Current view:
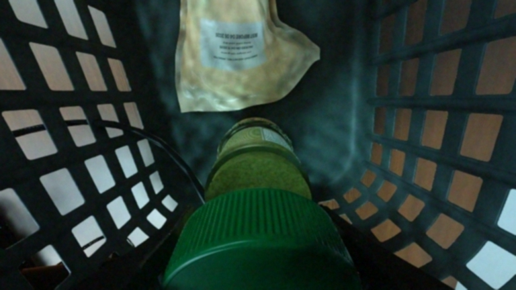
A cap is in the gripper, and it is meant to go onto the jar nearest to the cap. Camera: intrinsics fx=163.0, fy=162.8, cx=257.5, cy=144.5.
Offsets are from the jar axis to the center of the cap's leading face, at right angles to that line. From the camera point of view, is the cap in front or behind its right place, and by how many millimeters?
Behind, 4.5 mm
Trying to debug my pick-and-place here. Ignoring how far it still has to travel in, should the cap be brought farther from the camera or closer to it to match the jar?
Closer
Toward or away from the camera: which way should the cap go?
Toward the camera
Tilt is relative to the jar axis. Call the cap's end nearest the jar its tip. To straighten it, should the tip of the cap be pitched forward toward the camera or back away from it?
The tip should be pitched back away from the camera.
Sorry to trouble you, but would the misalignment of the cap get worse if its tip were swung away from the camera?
No
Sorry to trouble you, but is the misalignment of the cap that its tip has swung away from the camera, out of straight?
No
